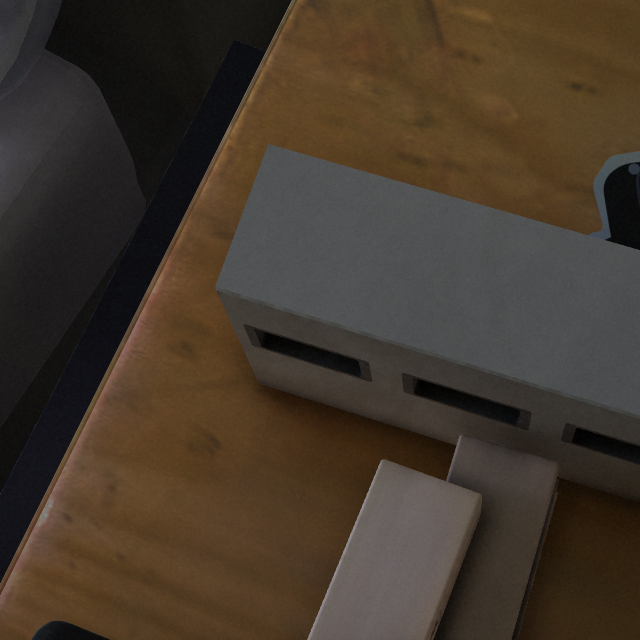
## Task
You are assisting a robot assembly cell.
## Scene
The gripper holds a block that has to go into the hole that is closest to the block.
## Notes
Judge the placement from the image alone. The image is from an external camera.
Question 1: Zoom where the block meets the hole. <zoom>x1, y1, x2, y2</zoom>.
<zoom>250, 250, 640, 640</zoom>
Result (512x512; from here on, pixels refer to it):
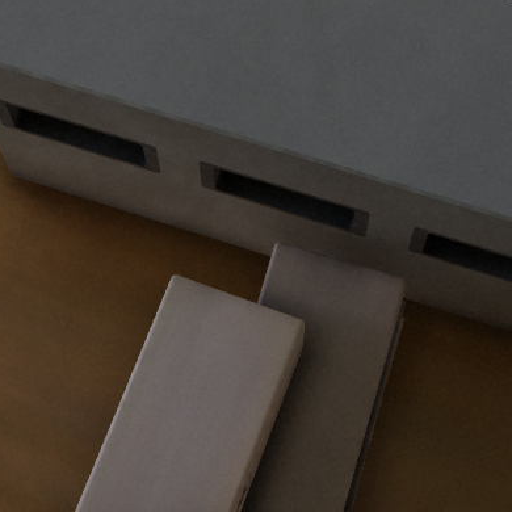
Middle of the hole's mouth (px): (283, 199)
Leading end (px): (239, 309)
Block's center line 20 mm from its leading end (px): (198, 412)
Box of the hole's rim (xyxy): [213, 166, 355, 231]
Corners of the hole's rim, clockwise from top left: (213, 166), (355, 210), (351, 231), (215, 188)
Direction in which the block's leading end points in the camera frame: [0.38, -0.85, 0.37]
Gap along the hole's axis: 21 mm
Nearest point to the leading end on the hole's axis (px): (247, 311)
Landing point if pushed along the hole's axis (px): (274, 198)

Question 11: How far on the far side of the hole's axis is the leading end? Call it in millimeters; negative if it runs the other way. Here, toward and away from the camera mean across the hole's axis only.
1

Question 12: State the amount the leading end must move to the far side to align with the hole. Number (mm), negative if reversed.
-1

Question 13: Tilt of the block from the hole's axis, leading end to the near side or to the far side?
Far side

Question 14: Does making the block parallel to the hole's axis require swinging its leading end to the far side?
No

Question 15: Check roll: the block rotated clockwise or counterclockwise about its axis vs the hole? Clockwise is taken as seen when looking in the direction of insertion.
Counterclockwise

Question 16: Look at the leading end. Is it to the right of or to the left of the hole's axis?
Left

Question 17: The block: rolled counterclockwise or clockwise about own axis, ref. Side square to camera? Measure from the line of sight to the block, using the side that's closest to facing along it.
Counterclockwise
